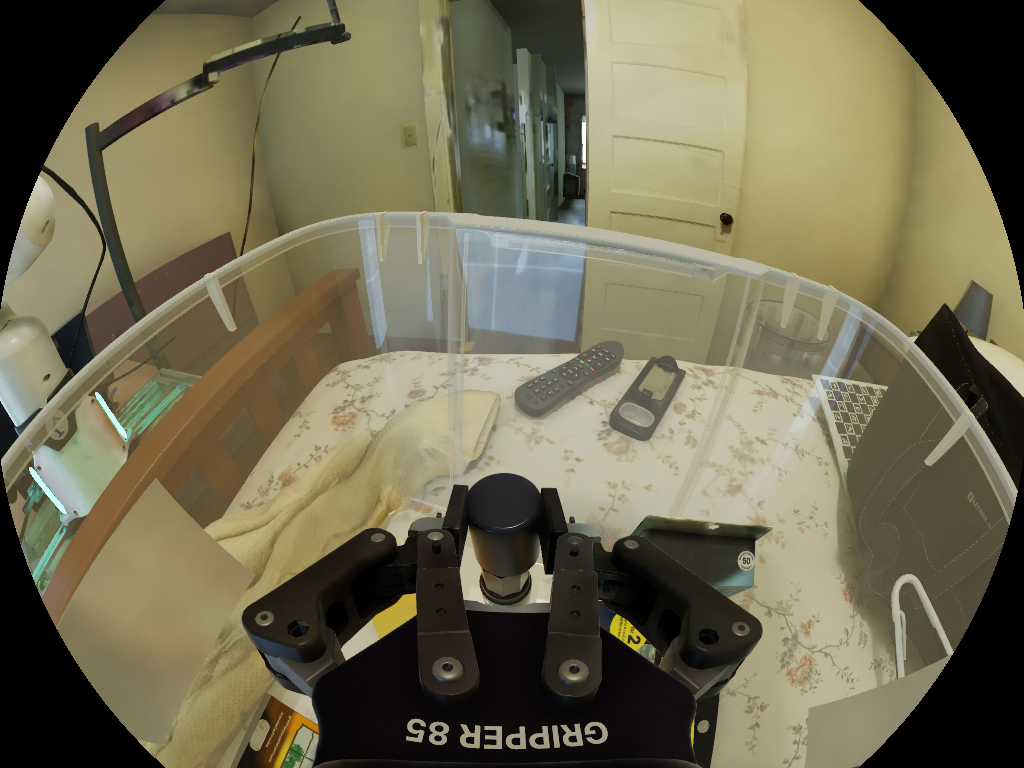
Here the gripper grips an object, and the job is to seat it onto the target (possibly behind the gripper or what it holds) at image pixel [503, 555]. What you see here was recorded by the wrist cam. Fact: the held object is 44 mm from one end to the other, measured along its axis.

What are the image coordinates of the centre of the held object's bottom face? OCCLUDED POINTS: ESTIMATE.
(507, 548)

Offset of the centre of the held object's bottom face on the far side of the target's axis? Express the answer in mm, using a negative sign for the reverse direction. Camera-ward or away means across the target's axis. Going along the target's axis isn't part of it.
-2

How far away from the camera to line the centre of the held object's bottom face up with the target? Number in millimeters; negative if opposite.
2

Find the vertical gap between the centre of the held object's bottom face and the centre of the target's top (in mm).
13

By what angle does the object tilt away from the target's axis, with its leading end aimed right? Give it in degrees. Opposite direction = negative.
0

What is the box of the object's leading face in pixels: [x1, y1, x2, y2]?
[474, 521, 540, 577]

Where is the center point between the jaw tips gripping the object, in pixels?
(504, 502)

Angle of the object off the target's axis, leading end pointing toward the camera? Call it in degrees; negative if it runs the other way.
4

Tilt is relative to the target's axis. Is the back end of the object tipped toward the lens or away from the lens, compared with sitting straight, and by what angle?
Away from the lens, 4°

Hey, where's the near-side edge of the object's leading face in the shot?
(509, 577)

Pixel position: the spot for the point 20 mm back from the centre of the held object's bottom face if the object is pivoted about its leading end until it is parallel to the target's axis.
(505, 530)

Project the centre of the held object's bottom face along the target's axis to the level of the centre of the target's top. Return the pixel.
(507, 557)
